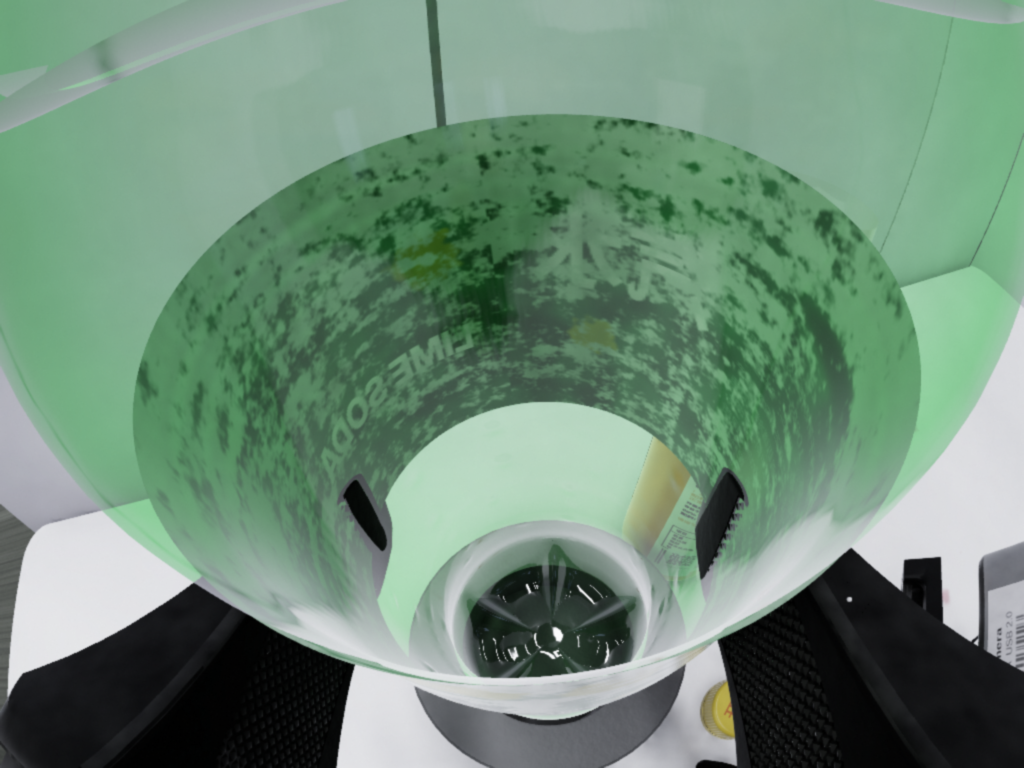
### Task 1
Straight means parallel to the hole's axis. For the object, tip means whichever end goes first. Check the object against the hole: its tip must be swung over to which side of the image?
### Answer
Left
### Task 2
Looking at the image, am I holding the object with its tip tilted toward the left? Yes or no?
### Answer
No
